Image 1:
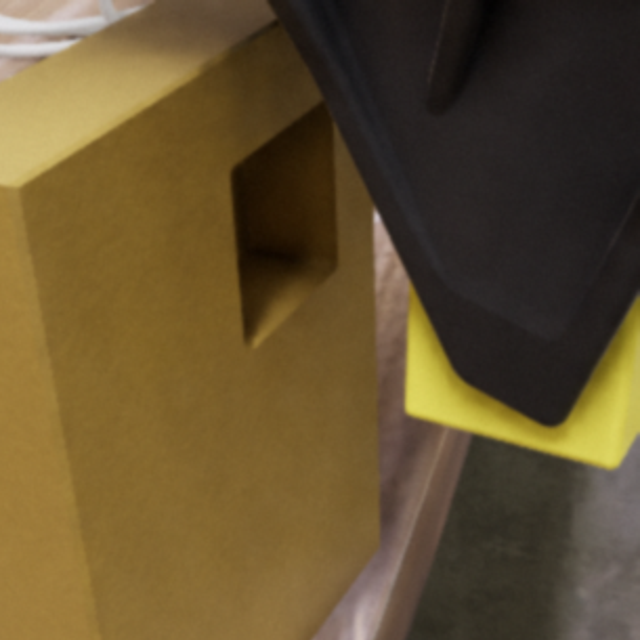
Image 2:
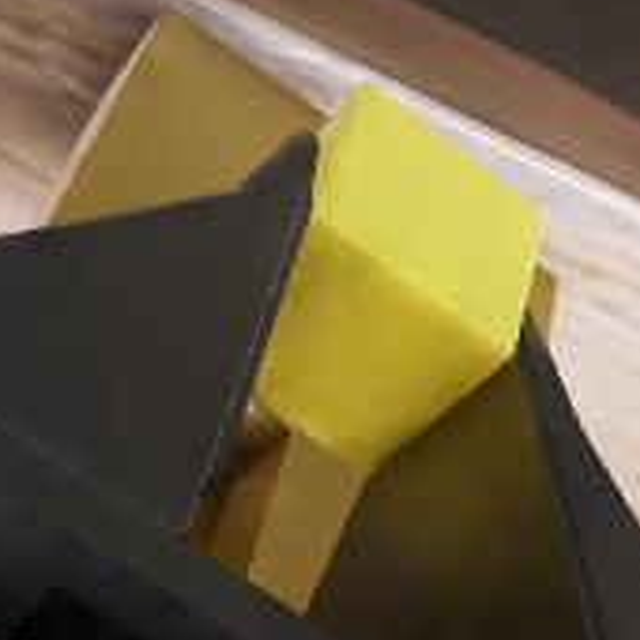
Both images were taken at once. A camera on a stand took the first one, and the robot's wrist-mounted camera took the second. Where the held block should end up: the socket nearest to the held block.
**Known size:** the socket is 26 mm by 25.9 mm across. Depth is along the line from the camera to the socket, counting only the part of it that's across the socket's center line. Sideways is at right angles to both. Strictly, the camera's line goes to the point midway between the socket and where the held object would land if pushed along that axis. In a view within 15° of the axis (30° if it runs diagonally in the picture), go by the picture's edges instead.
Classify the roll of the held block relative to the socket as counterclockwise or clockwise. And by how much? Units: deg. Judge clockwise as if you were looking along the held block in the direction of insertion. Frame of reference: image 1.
clockwise, 3.0°
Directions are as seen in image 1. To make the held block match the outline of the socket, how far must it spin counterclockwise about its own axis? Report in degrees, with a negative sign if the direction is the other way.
3.0
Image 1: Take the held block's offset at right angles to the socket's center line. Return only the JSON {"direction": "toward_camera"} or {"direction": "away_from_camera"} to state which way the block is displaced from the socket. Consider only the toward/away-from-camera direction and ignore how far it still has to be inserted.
{"direction": "toward_camera"}
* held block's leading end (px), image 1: (446, 283)
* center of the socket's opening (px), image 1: (289, 223)
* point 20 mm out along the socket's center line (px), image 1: (437, 249)
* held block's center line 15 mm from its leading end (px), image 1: (576, 309)
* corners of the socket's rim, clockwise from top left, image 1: (229, 169), (332, 93), (338, 267), (245, 357)
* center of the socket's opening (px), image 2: (175, 451)
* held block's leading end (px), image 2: (304, 344)
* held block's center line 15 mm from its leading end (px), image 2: (385, 263)
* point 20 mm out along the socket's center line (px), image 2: (267, 360)
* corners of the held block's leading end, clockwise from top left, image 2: (243, 216), (413, 337), (369, 482), (177, 352)
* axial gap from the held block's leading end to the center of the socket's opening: 22.3 mm
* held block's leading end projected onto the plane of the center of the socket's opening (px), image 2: (200, 445)
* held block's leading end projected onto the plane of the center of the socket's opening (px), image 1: (280, 251)
